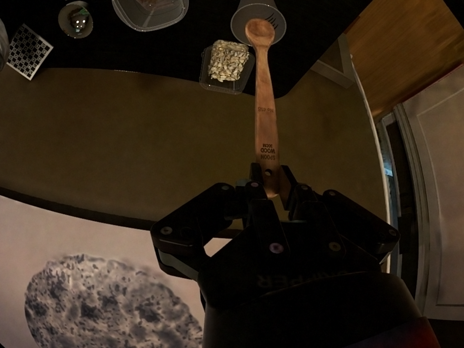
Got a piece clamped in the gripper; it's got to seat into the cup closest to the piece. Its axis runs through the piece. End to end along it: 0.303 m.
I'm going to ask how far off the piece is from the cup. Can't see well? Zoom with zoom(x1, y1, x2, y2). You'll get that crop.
zoom(220, 0, 320, 100)
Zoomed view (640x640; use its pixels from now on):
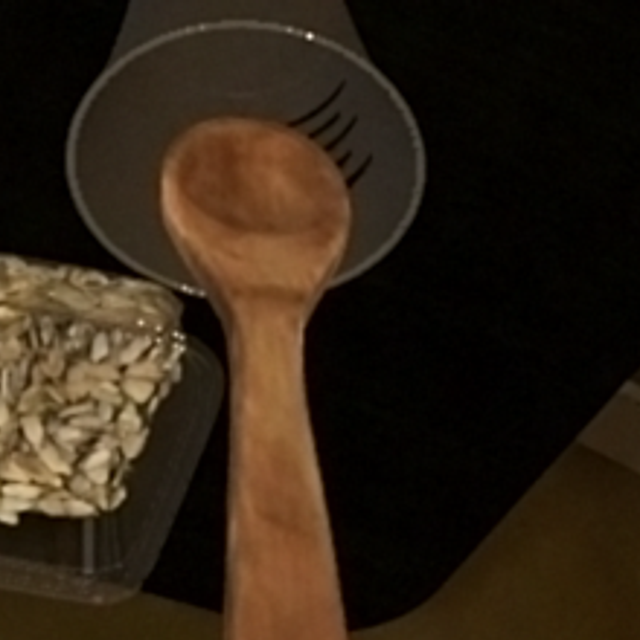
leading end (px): [248, 127]
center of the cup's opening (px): [246, 171]
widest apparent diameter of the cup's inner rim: 343 px
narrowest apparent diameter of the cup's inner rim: 266 px
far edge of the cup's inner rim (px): [252, 299]
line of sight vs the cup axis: 30°
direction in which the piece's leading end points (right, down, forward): [0.06, -0.93, 0.37]
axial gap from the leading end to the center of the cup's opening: 2 mm
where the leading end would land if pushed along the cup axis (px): [248, 124]
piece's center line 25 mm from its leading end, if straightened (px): [251, 170]

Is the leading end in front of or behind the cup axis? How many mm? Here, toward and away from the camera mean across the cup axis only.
in front, 16 mm

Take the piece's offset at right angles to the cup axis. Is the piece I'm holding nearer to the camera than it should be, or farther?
It's nearer than it should be.

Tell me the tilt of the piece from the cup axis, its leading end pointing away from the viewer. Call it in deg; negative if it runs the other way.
4

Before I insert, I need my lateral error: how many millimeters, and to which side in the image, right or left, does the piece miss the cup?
1 mm, right
